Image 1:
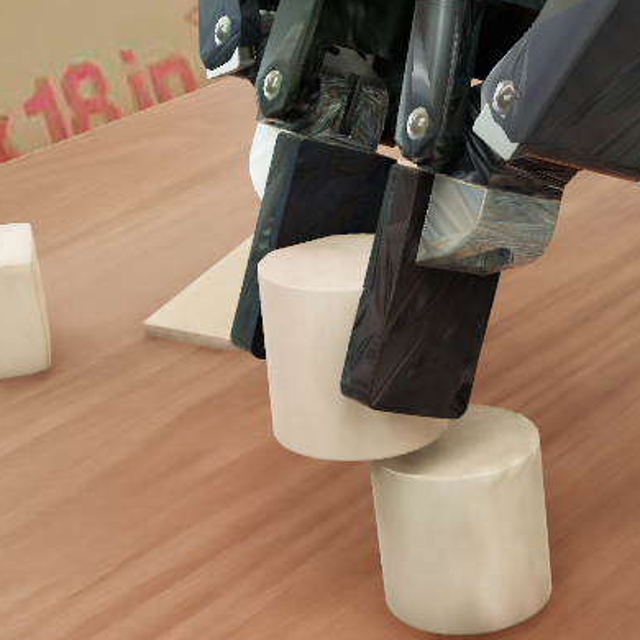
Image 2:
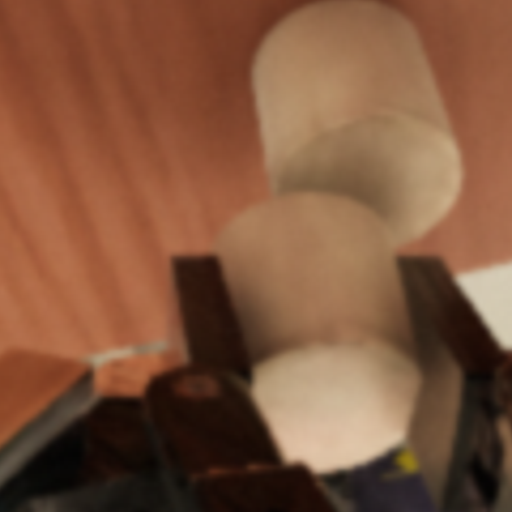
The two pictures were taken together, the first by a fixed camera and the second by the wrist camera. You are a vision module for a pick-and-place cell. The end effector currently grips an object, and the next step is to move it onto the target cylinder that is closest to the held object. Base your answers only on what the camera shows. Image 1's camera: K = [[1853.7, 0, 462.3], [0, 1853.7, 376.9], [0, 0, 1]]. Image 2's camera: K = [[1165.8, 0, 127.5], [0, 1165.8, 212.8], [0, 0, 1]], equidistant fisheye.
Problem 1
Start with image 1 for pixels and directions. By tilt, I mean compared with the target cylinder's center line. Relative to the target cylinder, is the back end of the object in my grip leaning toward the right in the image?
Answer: Yes
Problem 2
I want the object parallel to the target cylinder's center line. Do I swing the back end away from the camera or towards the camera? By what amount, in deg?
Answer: towards, 2°
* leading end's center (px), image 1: (361, 427)
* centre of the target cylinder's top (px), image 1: (453, 438)
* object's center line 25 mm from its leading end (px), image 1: (351, 285)
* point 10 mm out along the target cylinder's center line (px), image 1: (448, 383)
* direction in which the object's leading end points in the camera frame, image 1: [0.04, 0.93, 0.36]
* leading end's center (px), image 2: (299, 262)
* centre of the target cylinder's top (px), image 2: (368, 190)
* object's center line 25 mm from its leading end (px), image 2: (322, 389)
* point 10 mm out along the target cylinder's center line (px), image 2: (380, 238)
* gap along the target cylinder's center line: 3 mm
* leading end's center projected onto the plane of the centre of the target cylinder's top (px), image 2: (296, 247)
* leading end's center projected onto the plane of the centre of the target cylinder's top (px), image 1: (362, 444)
